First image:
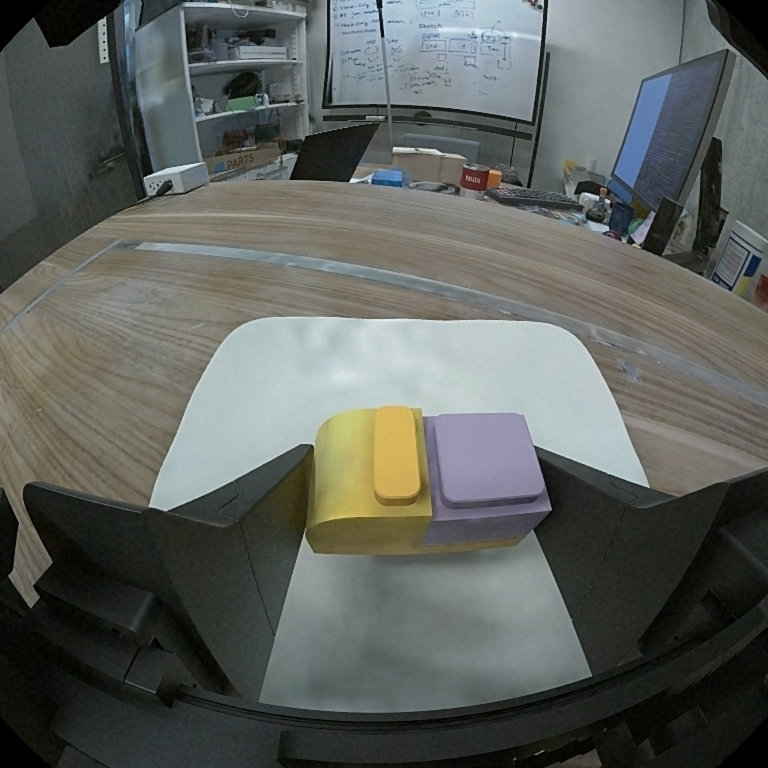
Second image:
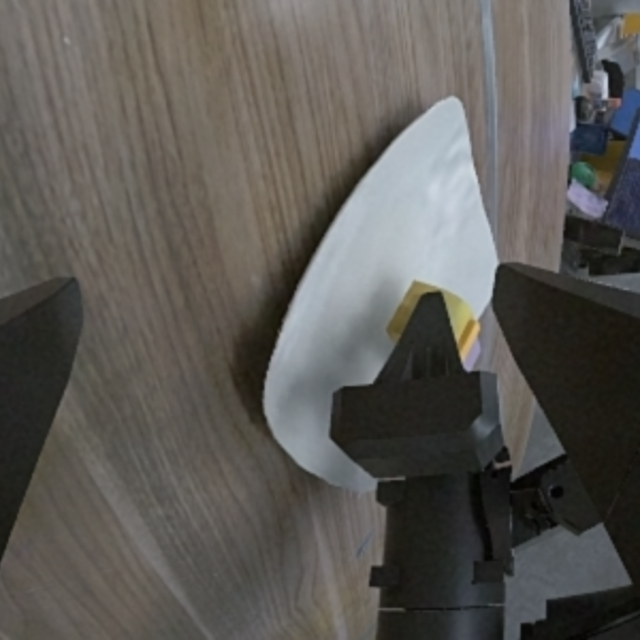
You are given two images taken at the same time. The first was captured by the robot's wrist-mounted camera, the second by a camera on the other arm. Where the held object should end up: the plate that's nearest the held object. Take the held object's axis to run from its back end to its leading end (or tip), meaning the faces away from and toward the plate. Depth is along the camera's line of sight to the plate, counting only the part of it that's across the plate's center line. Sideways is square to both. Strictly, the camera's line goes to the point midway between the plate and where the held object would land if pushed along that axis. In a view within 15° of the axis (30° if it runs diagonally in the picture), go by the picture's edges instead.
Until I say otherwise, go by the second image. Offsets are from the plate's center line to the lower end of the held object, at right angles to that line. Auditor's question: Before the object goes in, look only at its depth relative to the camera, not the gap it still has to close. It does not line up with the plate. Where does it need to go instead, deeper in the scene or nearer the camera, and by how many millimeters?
Deeper in the scene, 3.8 mm

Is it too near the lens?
Yes

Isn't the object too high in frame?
No
